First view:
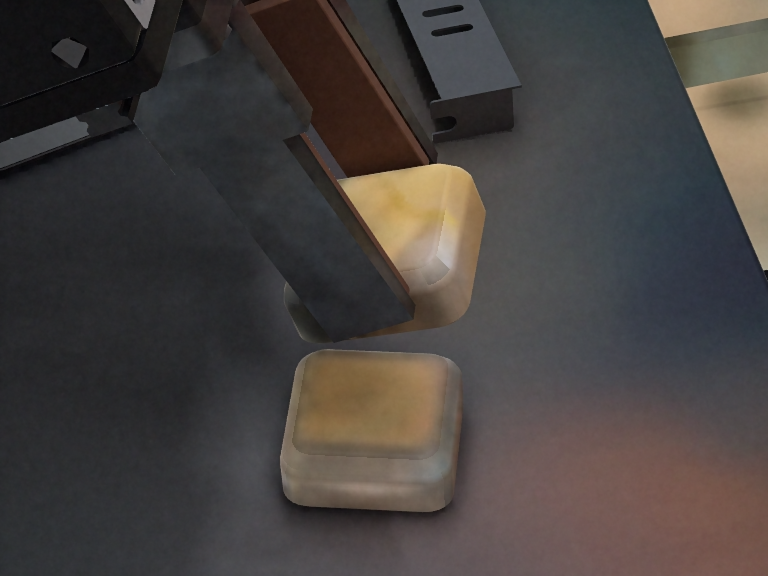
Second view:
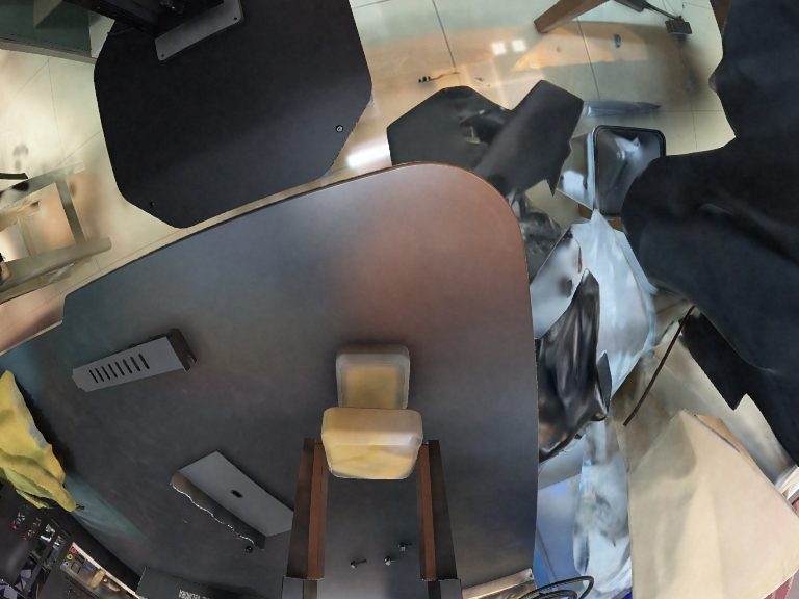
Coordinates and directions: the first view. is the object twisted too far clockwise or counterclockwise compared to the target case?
clockwise

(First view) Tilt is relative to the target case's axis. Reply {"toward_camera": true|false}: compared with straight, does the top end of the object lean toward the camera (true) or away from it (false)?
{"toward_camera": false}

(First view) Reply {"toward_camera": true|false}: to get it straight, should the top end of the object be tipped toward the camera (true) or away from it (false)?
{"toward_camera": true}

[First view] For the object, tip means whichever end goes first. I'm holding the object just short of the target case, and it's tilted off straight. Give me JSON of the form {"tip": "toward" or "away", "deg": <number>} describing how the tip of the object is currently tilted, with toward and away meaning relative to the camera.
{"tip": "toward", "deg": 3}

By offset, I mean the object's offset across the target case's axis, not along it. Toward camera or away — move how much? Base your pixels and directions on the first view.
0.9 mm away from the camera.

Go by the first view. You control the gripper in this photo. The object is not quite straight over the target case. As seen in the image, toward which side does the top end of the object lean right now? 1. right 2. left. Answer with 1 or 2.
2

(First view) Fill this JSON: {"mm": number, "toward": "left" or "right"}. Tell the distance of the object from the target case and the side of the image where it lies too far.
{"mm": 6.3, "toward": "right"}

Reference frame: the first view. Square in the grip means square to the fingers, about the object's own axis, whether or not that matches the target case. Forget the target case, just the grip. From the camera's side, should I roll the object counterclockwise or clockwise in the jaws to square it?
counterclockwise

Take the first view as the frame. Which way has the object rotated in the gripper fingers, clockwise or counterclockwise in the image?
Clockwise

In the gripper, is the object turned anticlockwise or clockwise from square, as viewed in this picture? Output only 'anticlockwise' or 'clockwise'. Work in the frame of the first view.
clockwise
